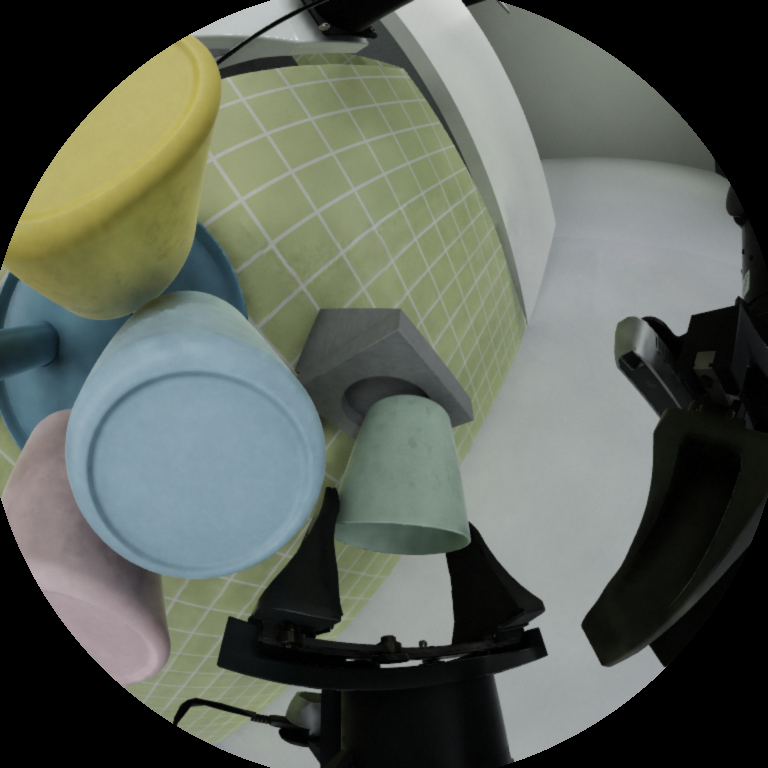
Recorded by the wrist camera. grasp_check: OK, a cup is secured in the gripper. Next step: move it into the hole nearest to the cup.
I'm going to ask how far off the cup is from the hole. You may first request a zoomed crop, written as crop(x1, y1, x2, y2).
crop(230, 310, 470, 550)
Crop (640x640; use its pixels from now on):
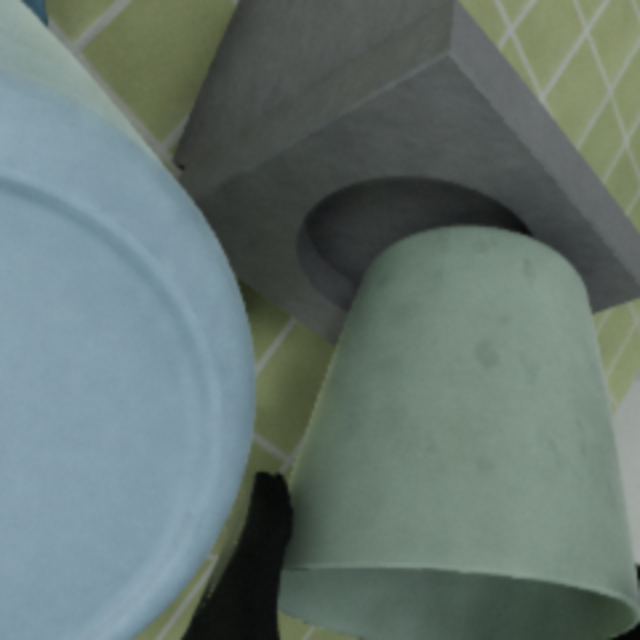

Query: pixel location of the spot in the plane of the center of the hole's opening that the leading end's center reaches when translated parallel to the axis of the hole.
[474, 282]

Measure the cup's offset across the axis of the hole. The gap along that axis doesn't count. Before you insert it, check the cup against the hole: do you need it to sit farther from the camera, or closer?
Closer

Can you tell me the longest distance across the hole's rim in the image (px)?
244 px

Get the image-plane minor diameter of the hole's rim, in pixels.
153 px

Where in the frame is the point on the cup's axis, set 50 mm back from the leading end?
[460, 475]

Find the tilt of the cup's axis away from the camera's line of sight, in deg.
52°

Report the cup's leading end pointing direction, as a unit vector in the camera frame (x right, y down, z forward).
[0.11, -0.71, 0.70]

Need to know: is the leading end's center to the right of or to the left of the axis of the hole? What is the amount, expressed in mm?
right, 15 mm

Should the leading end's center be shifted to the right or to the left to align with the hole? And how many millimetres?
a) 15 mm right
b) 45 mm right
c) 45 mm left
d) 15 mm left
d

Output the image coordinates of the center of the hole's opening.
[416, 264]

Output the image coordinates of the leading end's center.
[473, 293]

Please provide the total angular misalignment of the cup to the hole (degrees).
1°
